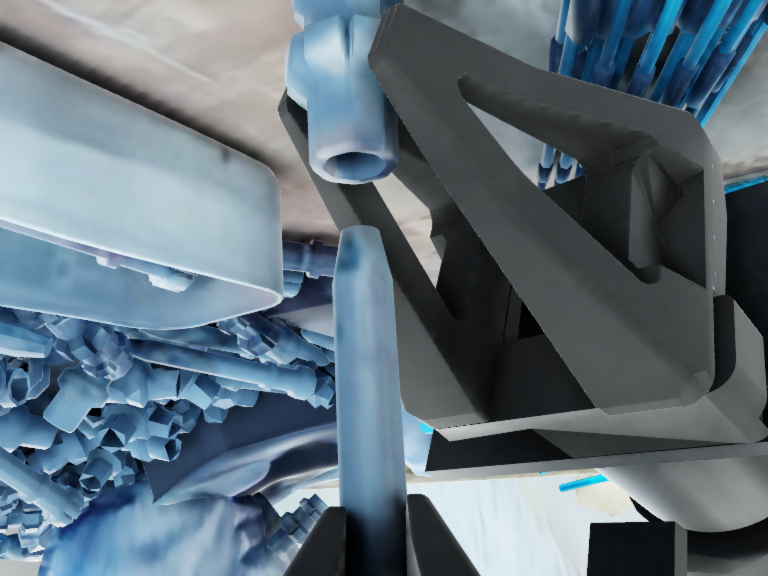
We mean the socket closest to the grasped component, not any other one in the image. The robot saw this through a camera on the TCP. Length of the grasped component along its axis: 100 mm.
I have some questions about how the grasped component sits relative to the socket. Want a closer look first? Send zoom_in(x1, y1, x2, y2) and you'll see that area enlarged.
zoom_in(170, 80, 570, 480)
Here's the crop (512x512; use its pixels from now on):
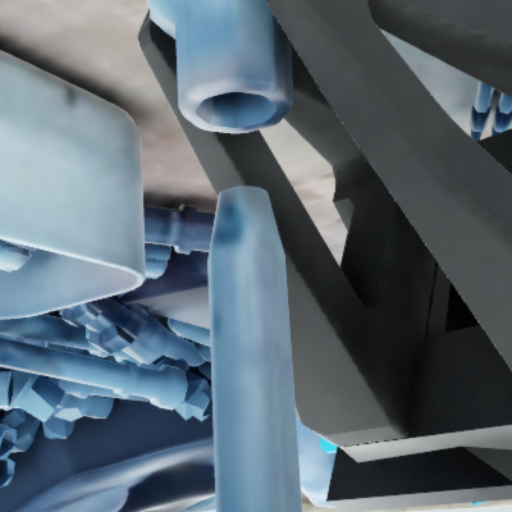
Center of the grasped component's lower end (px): (242, 194)
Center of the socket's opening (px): (236, 110)
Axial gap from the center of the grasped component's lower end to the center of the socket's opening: 9.3 mm
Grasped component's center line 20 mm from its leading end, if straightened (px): (250, 338)
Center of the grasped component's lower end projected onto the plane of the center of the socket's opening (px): (239, 132)
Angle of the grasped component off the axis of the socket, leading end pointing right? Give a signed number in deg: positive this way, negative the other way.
0
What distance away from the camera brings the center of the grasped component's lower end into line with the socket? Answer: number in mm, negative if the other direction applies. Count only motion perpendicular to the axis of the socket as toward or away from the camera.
-7.0
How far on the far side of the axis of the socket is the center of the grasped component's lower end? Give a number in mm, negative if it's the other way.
7.0
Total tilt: 0 degrees
